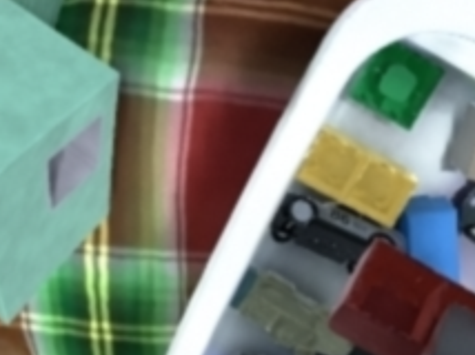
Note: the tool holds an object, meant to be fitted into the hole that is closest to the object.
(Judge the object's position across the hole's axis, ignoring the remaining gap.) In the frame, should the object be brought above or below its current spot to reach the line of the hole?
Below
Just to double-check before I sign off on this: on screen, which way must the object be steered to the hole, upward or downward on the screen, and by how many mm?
Downward, 12 mm
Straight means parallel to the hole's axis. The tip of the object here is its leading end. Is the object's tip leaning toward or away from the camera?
It's leaning toward the camera.
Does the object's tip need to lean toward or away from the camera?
It needs to lean away from the camera.
